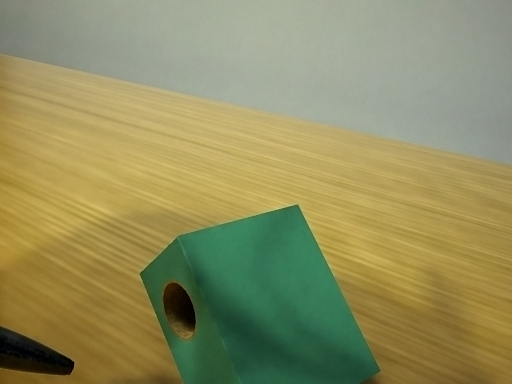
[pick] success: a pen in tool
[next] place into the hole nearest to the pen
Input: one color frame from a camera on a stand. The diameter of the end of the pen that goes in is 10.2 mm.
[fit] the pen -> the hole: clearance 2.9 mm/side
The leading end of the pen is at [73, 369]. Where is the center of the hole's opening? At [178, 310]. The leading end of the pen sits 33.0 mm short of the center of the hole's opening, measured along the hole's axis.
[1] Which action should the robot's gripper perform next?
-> Tilt the pen's tail end 36° toward the bottom of the picture, pivoting on its leading end. Shift the pen 5 mm toward the top of the picture. Then slide it straight in.

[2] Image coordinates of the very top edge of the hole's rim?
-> [169, 283]

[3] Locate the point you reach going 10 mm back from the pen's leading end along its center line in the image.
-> [33, 357]

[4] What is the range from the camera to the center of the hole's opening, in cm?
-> 17.1 cm

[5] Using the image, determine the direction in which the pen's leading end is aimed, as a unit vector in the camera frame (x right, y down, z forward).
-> [0.82, 0.40, 0.40]

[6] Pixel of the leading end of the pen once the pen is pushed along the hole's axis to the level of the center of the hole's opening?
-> [185, 326]
